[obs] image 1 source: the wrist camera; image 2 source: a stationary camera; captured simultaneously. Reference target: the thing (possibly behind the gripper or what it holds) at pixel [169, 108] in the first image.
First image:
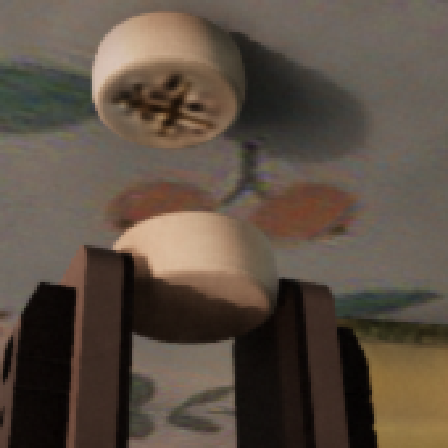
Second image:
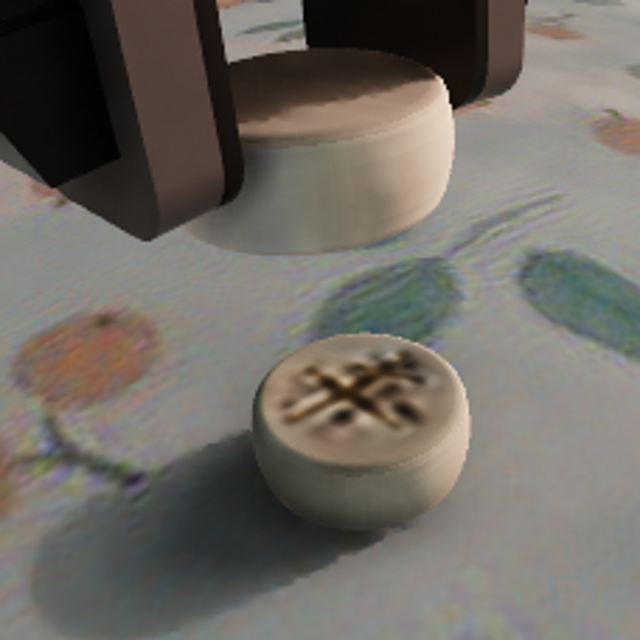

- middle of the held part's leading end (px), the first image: (192, 251)
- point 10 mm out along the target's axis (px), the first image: (169, 158)
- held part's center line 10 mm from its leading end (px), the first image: (194, 311)
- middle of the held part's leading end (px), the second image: (308, 191)
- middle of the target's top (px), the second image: (358, 393)
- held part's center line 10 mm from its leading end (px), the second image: (297, 85)
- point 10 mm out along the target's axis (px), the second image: (353, 318)
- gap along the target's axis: 25.7 mm
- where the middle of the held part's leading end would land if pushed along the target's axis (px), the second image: (330, 408)
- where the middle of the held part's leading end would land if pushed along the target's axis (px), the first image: (190, 114)

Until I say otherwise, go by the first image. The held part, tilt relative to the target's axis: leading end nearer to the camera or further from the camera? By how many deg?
further, 1°

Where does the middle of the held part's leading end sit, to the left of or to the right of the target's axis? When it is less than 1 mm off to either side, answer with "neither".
right

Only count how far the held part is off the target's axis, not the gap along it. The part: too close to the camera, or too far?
Too far

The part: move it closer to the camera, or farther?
Closer

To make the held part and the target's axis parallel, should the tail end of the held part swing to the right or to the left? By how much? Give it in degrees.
left, 1°

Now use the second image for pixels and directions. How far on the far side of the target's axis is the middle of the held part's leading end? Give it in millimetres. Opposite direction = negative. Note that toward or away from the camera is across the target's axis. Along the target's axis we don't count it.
-2.1
